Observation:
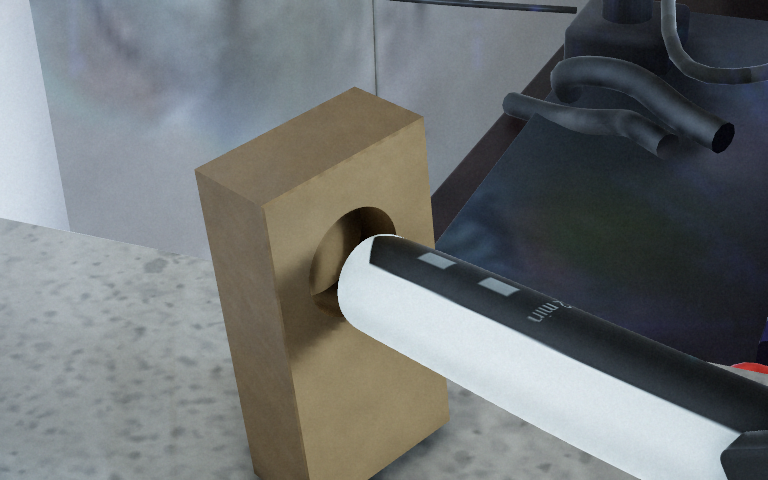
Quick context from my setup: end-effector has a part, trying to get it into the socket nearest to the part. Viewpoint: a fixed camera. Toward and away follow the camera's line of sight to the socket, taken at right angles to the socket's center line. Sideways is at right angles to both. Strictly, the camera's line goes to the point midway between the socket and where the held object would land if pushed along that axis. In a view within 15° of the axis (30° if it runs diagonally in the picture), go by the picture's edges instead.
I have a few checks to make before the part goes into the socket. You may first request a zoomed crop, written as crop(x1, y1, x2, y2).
crop(290, 40, 700, 450)
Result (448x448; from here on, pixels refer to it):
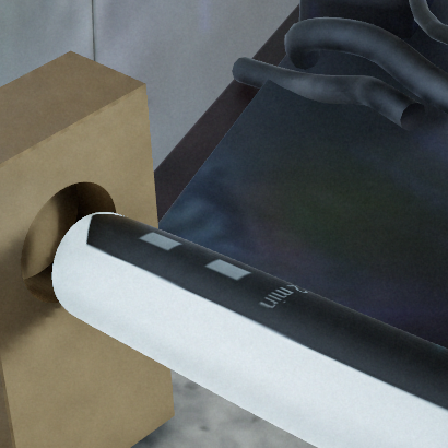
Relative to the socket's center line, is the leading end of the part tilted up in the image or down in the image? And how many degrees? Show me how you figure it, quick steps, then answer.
Leading end at (88, 261)
50 mm back along its center line: (266, 338)
If it were straight, that would be at (263, 360)
The difference has a component of 20.4 px up in the image
At about 5.2 px/mm, that's 20.4 / 5.2 = 3.9 mm
Its back end leans asin(3.9 / 50) = 4° that way, so its leading end points down in the image
Final answer: 4° down
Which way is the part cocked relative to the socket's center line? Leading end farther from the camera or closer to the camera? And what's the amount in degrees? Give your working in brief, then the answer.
If it were straight, the part would be seen about 51° from end-on
It's seen about 48° from end-on
Its back end leans 51 - 48 = 3° closer to the camera, so its leading end points farther from the camera
Final answer: 3° farther
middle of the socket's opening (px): (70, 243)
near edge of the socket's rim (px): (31, 221)
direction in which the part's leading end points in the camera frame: [-0.69, -0.28, 0.67]
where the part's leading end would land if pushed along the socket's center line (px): (67, 249)
